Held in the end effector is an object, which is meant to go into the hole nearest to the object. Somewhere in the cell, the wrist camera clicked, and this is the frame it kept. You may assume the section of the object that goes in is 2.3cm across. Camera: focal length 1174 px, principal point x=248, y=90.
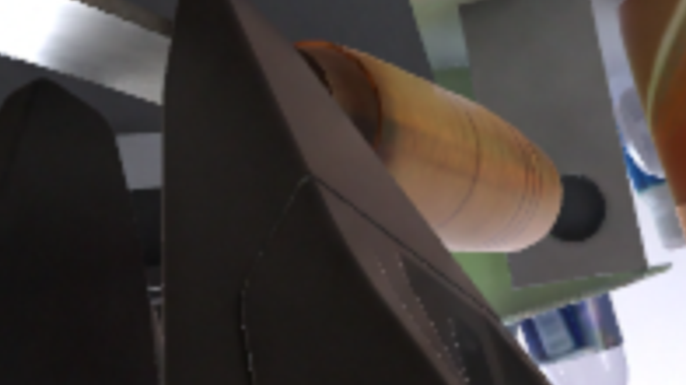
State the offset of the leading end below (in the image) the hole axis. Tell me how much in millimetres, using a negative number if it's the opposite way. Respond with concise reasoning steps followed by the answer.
Leading end at x=503, y=193, hole at x=569, y=207
Gap along the axis ≈ 197.9 mm
Pushed straight in, it lands at x=567, y=208
Its miss has a component of 0.9 px toward the bottom of the picture
Scale that way ≈ 2.96 px/mm
Offset = 0.9 / 2.96 = 0.3 mm
Answer: +0.3
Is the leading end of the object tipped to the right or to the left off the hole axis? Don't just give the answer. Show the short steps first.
Leading end at x=503, y=193
50 mm back along its center line: x=406, y=159
If it were straight, that would be at x=464, y=184
The difference has a component of 59.2 px to the left
At about 7.05 px/mm, that's 59.2 / 7.05 = 8.4 mm
Its tail end leans asin(8.4 / 50) = 10° that way, so its leading end points to the right
Answer: Right
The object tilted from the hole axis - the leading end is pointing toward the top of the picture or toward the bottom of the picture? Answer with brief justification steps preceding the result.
Leading end at x=503, y=193
50 mm back along its center line: x=406, y=159
If it were straight, that would be at x=464, y=184
The difference has a component of 26.9 px toward the top of the picture
At about 7.07 px/mm, that's 26.9 / 7.07 = 3.8 mm
Its tail end leans asin(3.8 / 50) = 4° that way, so its leading end points toward the bottom of the picture
Answer: Down
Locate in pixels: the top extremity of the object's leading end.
x=503, y=136
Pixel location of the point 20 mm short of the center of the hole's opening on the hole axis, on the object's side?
x=565, y=206
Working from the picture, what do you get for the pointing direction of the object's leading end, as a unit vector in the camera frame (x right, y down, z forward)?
[0.47, 0.18, 0.87]
